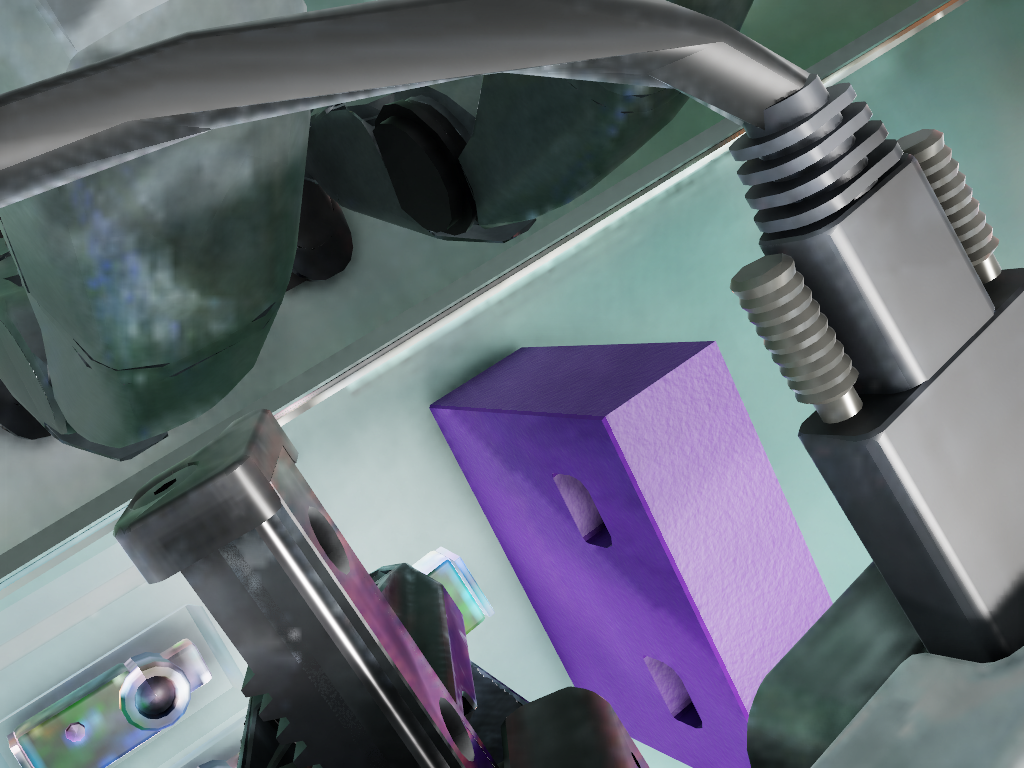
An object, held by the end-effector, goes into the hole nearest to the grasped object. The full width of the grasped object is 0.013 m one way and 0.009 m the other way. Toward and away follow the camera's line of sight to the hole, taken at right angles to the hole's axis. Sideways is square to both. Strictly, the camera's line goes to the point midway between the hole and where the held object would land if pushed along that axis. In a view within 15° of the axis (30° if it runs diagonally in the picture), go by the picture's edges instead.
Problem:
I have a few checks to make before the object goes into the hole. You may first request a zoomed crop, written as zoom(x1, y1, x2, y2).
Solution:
zoom(410, 390, 710, 690)
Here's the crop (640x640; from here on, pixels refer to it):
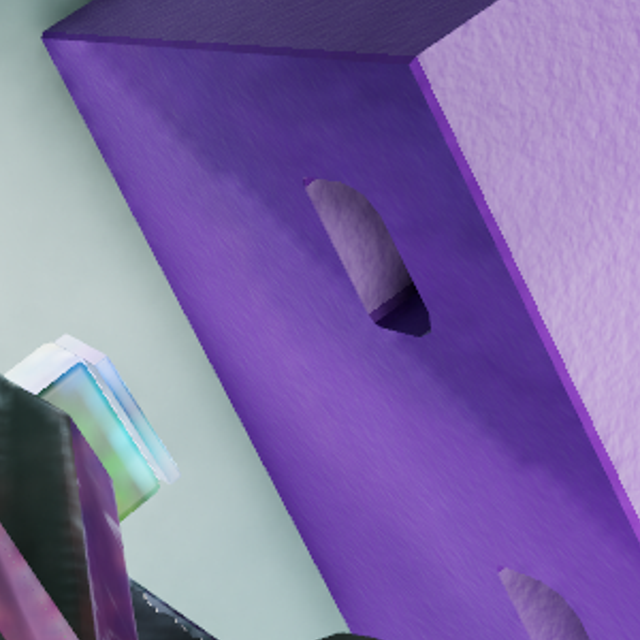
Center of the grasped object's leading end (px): [124, 403]
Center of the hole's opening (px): [370, 258]
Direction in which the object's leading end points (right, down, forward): [0.76, -0.56, 0.32]
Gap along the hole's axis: 0.0236 m
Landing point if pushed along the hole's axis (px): [358, 235]
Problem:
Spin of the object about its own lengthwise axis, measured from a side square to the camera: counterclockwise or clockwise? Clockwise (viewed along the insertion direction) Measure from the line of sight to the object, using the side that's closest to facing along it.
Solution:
Clockwise
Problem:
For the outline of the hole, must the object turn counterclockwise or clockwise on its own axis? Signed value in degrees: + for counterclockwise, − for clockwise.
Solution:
3
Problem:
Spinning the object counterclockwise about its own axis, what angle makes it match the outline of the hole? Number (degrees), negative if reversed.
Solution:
3
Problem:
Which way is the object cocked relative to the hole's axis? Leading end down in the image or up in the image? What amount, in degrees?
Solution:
Up, 3 degrees
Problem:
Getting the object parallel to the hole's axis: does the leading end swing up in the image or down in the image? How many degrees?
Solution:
Down, 3 degrees
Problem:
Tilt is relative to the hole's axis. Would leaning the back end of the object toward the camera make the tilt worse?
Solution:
No
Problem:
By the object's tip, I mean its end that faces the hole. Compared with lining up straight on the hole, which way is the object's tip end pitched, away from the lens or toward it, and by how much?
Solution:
Toward the lens, 5°
